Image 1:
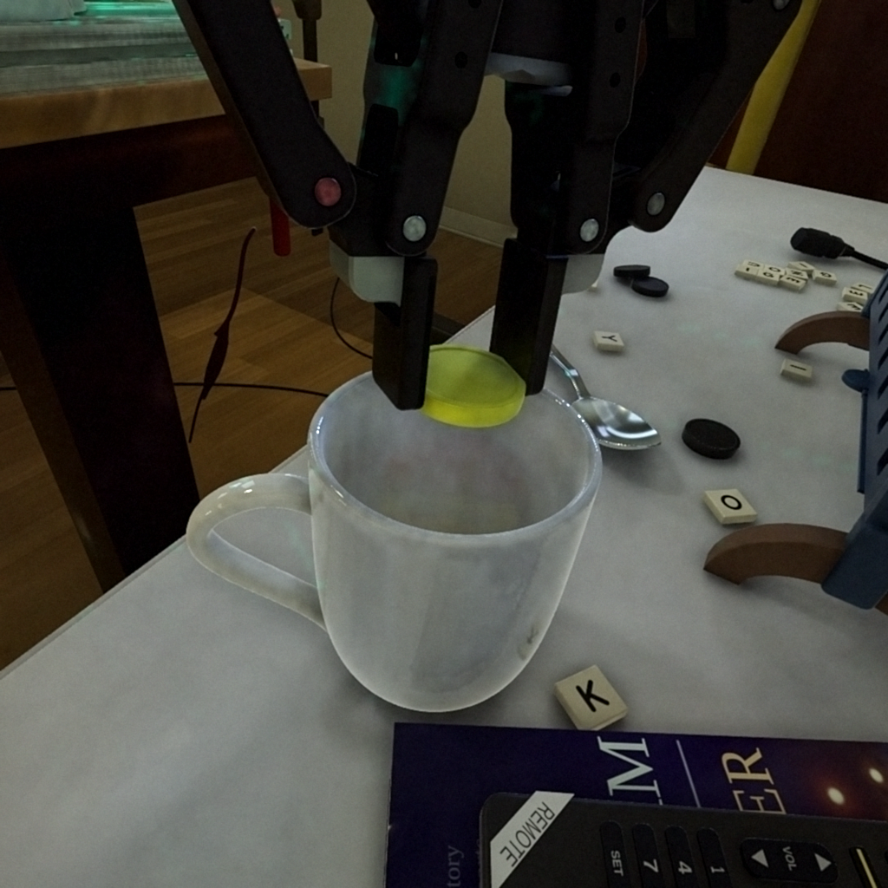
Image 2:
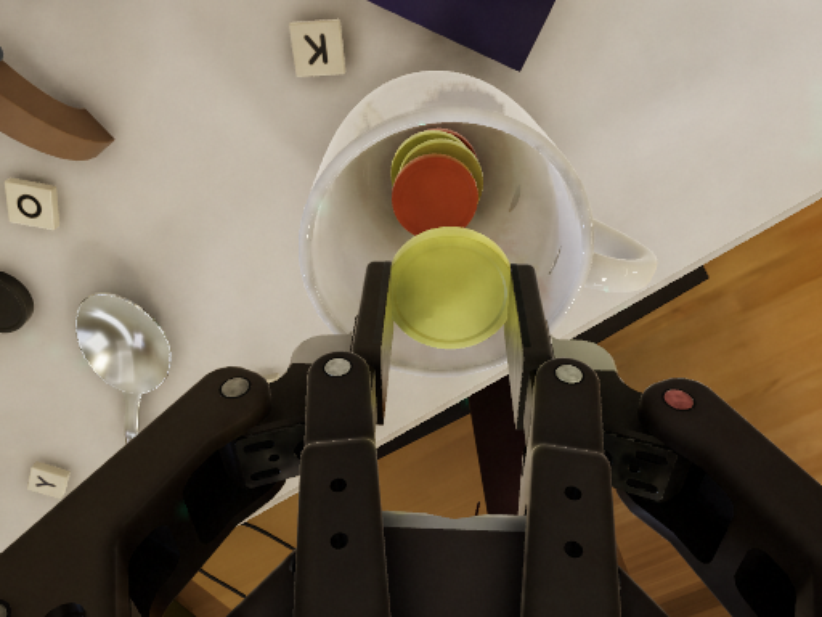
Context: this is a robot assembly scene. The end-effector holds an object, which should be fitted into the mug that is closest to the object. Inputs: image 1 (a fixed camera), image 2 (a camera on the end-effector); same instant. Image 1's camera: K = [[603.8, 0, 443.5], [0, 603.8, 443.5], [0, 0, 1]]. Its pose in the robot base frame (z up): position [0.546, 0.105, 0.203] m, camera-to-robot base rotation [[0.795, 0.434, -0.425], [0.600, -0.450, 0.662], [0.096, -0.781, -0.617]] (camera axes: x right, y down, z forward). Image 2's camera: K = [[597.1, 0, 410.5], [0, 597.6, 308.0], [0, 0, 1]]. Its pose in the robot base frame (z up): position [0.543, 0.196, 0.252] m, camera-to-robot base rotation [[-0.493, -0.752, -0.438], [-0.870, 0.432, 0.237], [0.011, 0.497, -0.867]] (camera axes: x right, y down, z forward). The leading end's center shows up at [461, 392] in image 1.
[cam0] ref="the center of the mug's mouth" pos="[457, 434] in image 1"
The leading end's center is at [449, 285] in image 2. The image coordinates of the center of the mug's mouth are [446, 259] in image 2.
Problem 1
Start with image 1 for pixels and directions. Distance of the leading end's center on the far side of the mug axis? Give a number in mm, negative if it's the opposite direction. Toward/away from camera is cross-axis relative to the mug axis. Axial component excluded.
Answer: +1
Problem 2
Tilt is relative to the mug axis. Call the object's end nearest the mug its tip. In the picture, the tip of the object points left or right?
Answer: left
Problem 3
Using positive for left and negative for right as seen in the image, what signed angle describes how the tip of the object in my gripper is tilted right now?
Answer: 3°
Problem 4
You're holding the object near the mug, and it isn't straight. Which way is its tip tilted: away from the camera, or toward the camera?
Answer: toward
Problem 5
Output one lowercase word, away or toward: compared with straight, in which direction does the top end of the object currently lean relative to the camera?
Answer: away
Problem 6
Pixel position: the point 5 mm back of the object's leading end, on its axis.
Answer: [464, 376]
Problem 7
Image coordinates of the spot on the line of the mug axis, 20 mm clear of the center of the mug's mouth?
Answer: [465, 373]
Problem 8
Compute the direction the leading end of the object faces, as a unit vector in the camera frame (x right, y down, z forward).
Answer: [-0.15, 0.79, 0.59]
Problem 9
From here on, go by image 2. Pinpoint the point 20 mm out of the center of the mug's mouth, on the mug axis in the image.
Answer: [451, 294]
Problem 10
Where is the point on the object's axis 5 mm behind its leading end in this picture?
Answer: [449, 294]
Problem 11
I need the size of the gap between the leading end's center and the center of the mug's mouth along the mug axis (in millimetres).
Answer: 14 mm
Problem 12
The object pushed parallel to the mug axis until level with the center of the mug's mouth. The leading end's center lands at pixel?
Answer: [446, 262]
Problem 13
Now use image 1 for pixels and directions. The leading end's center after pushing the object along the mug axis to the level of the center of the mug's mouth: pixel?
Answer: [456, 432]
